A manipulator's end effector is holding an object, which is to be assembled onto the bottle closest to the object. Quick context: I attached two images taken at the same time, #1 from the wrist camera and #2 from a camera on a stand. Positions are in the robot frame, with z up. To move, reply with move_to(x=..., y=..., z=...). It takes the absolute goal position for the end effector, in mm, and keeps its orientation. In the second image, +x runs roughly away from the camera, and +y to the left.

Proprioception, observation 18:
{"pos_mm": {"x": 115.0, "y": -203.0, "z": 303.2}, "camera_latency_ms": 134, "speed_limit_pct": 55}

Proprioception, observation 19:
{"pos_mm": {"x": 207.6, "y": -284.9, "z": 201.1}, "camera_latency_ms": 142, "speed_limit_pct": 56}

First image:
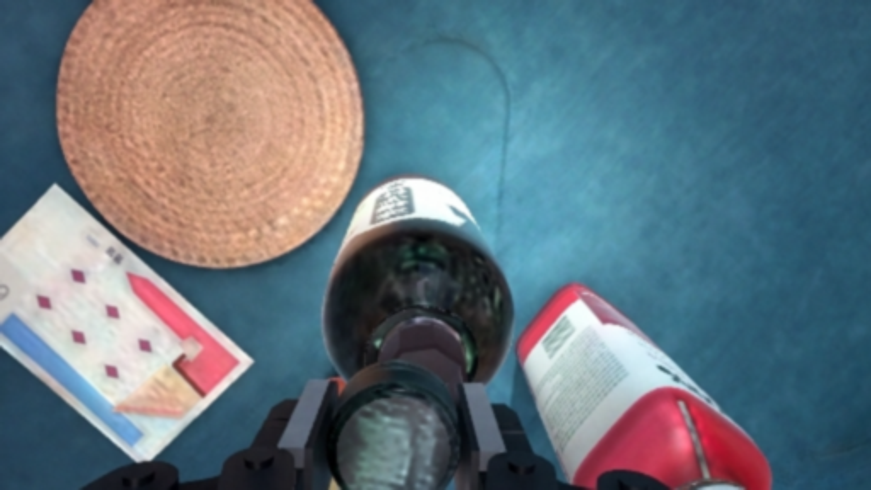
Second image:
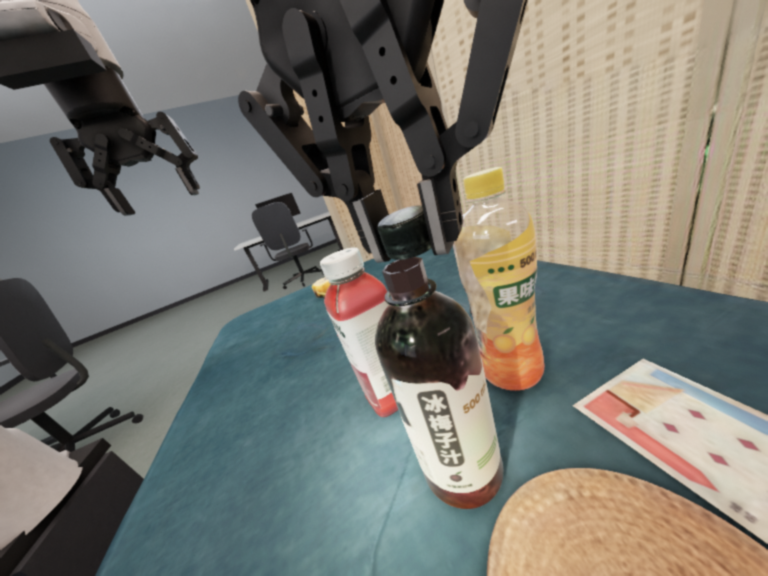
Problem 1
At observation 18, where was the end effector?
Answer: {"x": 115.0, "y": -203.0, "z": 303.2}
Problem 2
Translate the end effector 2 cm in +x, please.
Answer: move_to(x=227.6, y=-284.9, z=201.1)
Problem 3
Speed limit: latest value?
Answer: 56%
